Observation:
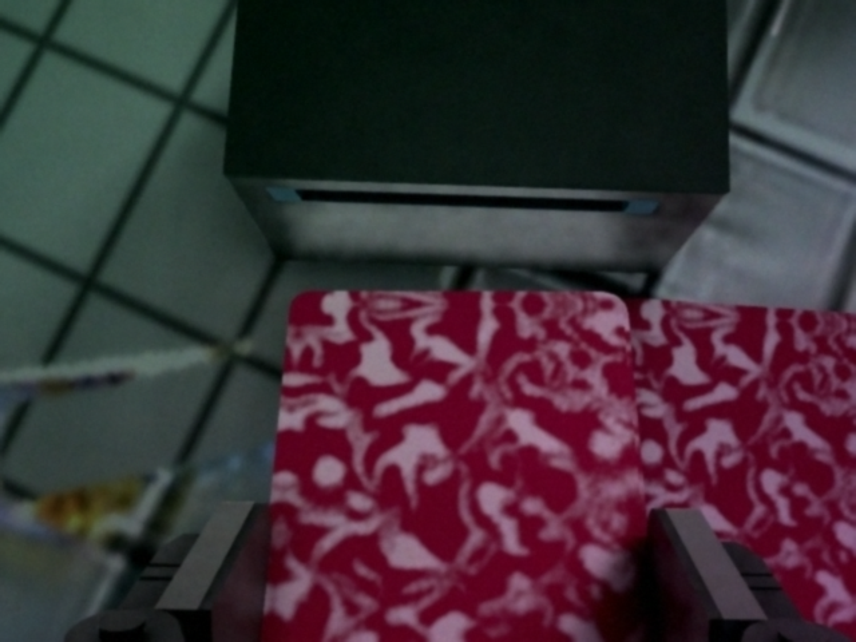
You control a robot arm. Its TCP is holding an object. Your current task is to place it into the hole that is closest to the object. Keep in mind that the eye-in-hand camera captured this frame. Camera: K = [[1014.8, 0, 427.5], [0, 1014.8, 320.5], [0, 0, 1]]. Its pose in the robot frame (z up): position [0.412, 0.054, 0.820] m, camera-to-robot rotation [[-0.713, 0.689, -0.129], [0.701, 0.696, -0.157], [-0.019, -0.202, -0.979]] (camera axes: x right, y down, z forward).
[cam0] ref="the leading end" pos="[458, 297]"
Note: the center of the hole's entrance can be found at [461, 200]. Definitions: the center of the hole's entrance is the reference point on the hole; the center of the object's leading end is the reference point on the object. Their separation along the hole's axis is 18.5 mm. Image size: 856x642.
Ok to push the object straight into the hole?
No. Tilt the object's tail end 19.0 deg farther from the camera, pivoting on its leading end. Move the object 2.1 mm farther from the camera. Then push it straight in.
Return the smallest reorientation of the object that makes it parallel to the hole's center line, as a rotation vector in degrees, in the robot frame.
[-13, 14, -1]
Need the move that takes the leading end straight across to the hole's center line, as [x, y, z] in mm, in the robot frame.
[0.1, -0.1, -2.1]
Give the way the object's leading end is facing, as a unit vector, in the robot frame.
[-0.67, -0.66, -0.33]
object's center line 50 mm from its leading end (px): [456, 578]
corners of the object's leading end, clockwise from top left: [296, 289], [618, 291], [614, 305], [300, 302]
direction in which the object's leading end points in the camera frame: [0.02, -0.86, 0.51]
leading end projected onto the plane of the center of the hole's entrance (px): [462, 197]
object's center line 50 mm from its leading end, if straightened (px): [448, 590]
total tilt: 19.1 deg
